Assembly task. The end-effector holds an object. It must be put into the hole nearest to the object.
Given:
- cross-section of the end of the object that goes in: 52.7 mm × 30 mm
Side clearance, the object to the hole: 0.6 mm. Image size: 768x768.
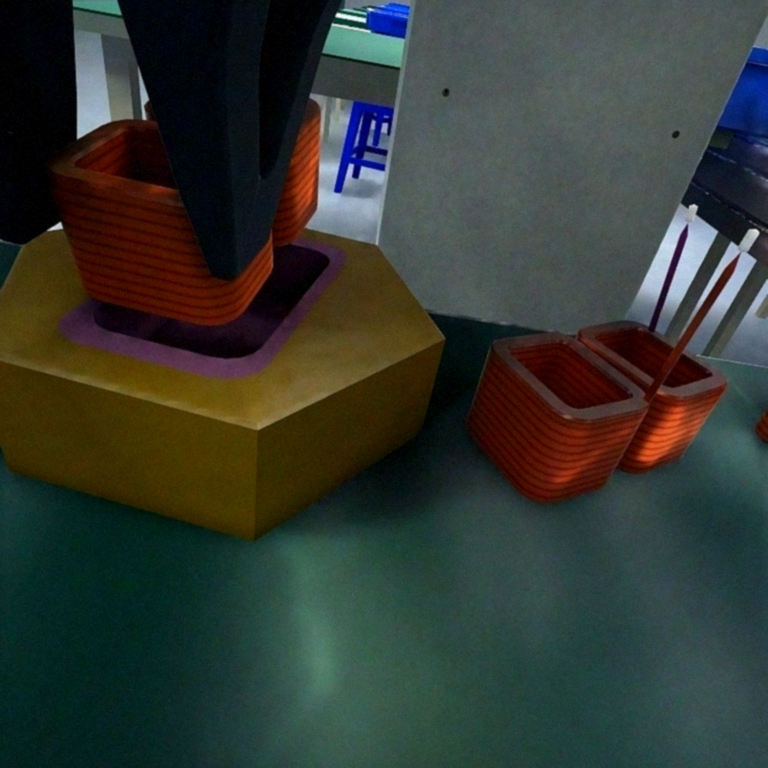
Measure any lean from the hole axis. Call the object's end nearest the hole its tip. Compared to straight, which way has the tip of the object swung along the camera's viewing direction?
Away from the camera

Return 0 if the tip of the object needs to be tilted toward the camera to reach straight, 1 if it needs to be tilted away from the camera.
0

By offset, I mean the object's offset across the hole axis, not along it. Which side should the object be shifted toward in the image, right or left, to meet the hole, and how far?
Right, 2.6 mm

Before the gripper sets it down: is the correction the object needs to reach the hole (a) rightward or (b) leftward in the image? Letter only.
a

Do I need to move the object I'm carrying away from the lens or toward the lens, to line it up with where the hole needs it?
I need to move it toward the lens.

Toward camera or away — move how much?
4.1 mm toward the camera.

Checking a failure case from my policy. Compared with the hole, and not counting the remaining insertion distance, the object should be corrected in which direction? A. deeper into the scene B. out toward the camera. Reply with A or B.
B

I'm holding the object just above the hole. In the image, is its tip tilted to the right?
Yes
